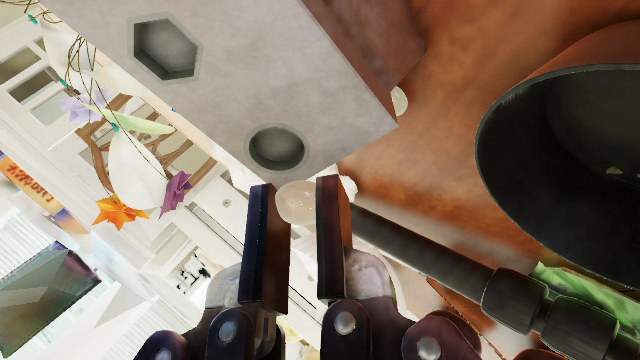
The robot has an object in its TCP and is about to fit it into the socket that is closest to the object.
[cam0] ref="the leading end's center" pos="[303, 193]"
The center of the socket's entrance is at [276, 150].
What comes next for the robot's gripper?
Tilt the object's back end 8° nearer to the camera, pivoting on its leading end. Move the object 11.5 mm to the left. Then guide it straight in.
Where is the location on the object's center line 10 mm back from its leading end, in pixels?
[302, 218]
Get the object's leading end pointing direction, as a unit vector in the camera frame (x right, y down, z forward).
[0.01, -0.79, 0.61]
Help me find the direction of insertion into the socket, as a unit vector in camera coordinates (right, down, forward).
[0.02, -0.69, 0.72]
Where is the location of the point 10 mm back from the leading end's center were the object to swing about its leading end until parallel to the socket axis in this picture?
[301, 215]
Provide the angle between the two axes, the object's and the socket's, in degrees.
8°
